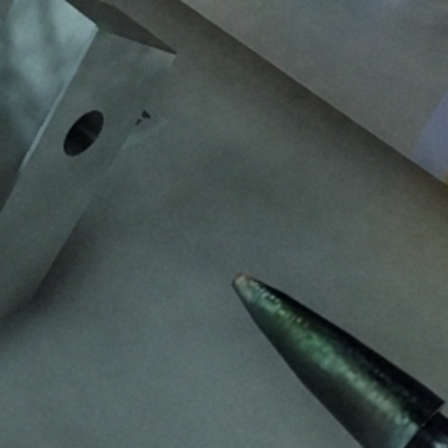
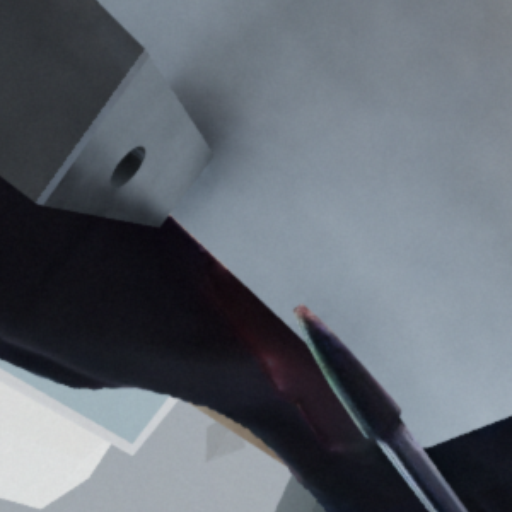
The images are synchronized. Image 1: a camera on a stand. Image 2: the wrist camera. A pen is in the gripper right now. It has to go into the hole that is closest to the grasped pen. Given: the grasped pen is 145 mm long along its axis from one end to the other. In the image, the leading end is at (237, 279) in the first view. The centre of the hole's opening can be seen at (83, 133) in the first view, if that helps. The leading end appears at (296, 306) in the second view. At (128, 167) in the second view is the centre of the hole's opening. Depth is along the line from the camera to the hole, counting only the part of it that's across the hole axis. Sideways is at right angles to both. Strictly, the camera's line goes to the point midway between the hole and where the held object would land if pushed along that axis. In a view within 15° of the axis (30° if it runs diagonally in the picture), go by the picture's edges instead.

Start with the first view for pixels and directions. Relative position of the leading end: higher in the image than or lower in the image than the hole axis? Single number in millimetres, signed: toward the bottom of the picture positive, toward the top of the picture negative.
1.2
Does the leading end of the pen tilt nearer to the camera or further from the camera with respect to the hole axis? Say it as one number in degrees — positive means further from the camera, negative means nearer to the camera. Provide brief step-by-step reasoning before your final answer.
If it were straight, the pen would be seen about 79° from end-on
It's seen about 66° from end-on
Its rear end leans 79 - 66 = 13° nearer to the camera, so its leading end points further from the camera
Answer: 13
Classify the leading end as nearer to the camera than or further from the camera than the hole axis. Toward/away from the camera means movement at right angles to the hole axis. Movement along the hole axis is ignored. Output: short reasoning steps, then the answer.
The first view: leading end at (237, 279), hole at (83, 133)
The second view: leading end at (296, 306), hole at (128, 167)
Let g be the gap along the axis, d the offset away from the first view's camera, and s the offset downward in the first view
s ≈ 1.2 mm
In the first view it looks 28.8 mm out along the axis: 0.86 g + 0.51 d = 28.8
In the second view it looks -1.1 mm across the axis (down is positive): -0.95 d + 0.3 s = -1.1
Solving: g = 32.6 mm, d = 1.5 mm
Answer: Further
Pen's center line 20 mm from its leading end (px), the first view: (353, 378)
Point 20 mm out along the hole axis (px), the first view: (176, 214)
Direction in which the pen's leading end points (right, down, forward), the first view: [-0.64, -0.55, 0.54]
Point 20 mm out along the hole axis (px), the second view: (237, 262)
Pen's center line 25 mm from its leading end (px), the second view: (372, 407)
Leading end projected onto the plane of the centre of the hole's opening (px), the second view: (135, 164)
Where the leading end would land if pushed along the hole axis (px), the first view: (82, 143)
